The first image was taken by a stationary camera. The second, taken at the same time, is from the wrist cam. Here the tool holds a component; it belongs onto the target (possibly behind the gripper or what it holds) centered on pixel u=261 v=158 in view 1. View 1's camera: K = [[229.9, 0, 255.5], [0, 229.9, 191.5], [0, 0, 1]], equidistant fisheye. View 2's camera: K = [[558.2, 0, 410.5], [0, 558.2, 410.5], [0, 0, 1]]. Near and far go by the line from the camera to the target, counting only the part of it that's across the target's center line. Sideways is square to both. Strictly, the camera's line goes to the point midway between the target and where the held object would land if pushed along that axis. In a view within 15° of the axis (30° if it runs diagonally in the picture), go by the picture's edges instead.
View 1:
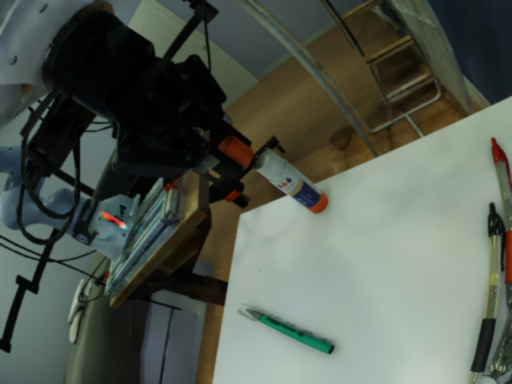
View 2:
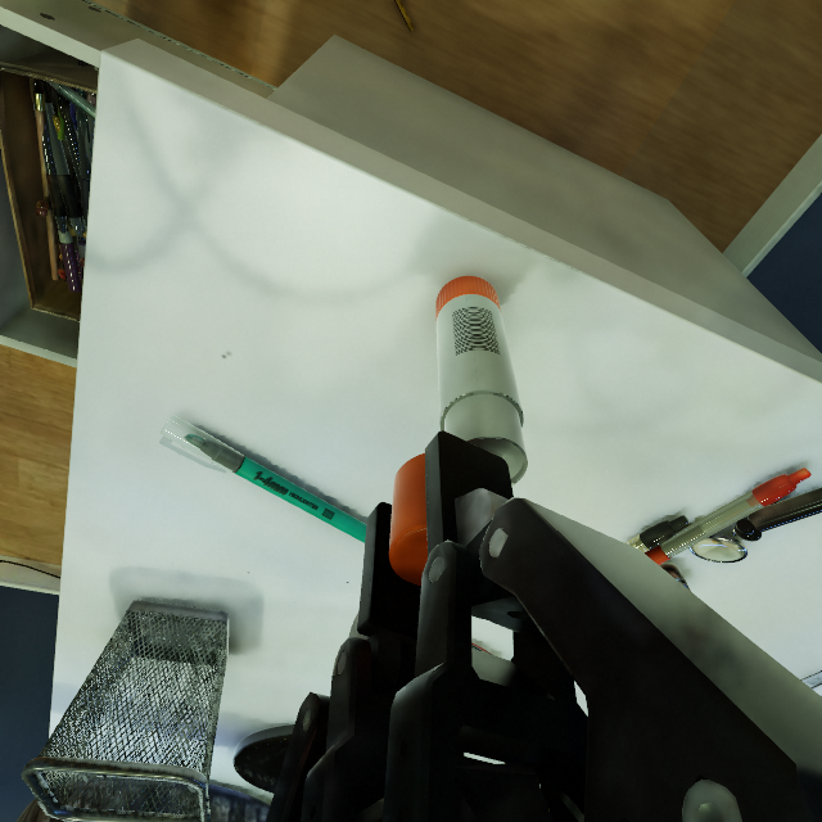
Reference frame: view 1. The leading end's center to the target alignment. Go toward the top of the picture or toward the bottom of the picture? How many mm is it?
12.1 mm up

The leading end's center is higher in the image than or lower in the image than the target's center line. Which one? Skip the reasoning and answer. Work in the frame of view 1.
lower

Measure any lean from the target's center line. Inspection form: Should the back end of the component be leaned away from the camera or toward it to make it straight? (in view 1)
The back end should be leaned 2° toward the camera.

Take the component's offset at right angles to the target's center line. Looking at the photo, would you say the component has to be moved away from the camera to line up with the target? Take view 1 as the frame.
No

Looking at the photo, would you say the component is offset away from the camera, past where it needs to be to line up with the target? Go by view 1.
Yes
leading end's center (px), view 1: (243, 161)
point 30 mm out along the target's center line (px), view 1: (238, 140)
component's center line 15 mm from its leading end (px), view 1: (231, 152)
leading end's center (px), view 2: (442, 486)
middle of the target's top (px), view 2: (486, 466)
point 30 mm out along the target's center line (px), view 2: (497, 550)
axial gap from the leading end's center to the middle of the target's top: 10.3 mm
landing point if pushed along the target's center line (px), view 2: (441, 460)
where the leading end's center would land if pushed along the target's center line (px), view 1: (251, 166)
